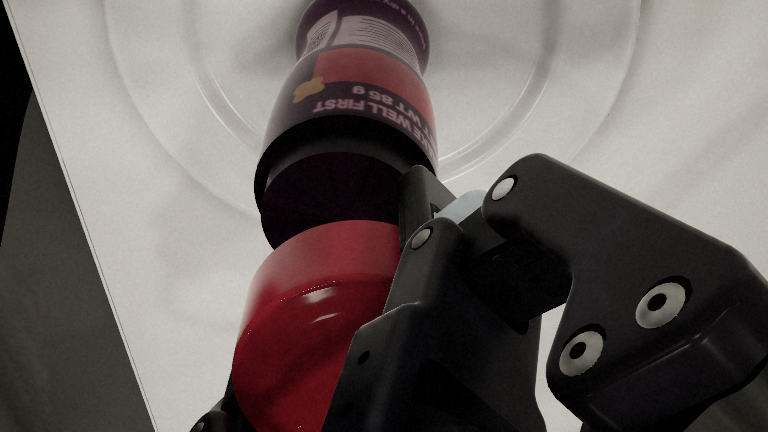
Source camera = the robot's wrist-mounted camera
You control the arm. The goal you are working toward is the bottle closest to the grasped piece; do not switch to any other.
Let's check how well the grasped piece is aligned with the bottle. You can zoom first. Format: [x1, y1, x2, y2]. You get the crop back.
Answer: [150, 12, 570, 432]
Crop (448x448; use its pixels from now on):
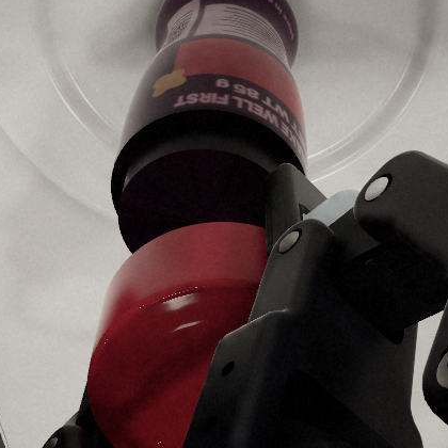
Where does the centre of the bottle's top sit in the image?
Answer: (206, 223)
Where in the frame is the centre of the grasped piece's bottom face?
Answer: (221, 324)
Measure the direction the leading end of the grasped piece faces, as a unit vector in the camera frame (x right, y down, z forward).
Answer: [-0.04, -0.48, 0.87]
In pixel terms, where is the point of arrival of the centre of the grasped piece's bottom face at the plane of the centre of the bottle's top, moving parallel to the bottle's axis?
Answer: (228, 232)
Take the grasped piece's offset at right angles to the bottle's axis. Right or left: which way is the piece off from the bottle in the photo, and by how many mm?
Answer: Right, 5 mm
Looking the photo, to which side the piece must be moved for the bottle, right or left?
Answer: Left
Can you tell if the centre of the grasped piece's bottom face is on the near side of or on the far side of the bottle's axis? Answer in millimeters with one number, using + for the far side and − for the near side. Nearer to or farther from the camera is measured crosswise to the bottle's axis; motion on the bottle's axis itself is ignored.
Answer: 2
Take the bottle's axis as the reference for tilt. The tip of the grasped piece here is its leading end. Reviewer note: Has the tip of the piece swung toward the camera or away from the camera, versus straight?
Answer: The tip has swung 9° away from the camera.
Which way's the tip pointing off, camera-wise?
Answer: Away from the camera.
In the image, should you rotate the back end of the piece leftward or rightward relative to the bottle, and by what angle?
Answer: Leftward, 3°
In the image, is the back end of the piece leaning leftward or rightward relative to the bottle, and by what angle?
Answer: Rightward, 3°
